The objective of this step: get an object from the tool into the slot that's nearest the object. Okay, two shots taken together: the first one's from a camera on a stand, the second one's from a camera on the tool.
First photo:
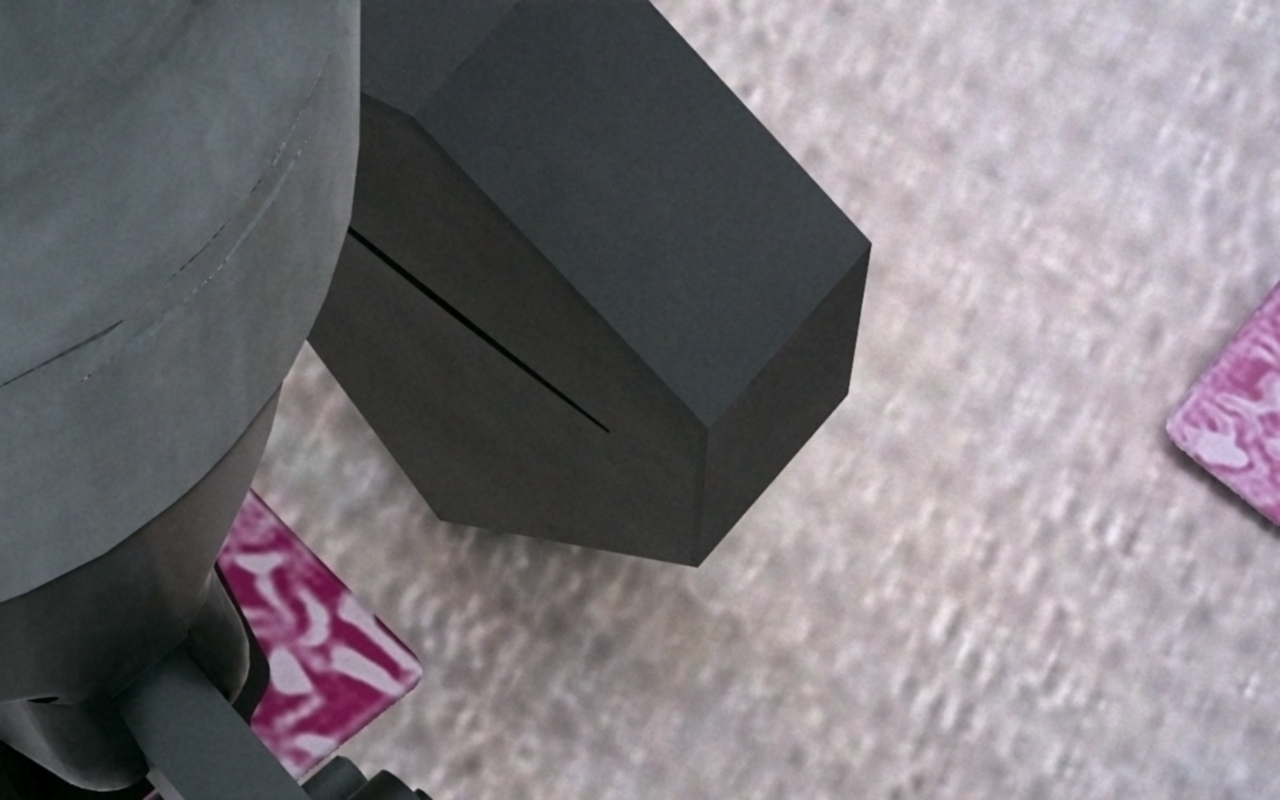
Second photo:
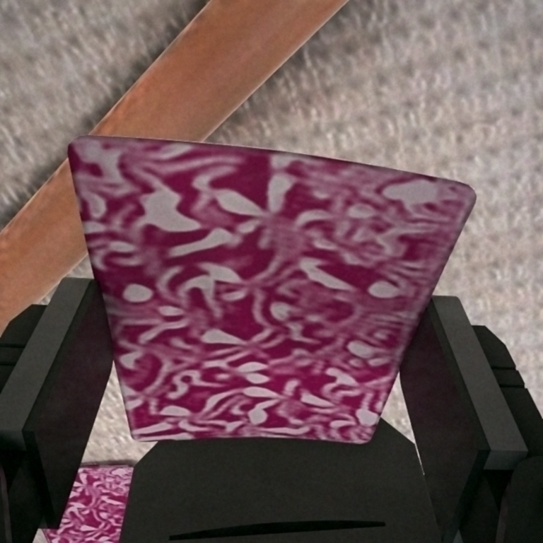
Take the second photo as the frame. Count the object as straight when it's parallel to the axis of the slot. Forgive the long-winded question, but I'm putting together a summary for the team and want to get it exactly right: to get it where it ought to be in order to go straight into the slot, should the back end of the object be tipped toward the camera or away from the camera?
Away

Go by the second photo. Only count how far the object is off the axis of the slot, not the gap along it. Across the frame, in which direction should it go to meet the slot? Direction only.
right

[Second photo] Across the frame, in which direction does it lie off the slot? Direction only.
left

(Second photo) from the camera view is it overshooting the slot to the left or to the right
to the left

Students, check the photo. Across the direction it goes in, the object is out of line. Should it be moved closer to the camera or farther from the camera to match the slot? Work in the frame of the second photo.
Closer

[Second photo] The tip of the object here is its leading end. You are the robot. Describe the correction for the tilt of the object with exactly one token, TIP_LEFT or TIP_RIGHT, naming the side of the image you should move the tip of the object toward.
TIP_RIGHT

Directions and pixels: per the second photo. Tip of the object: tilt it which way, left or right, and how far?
5° to the right

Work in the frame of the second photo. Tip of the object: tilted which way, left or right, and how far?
5° to the left
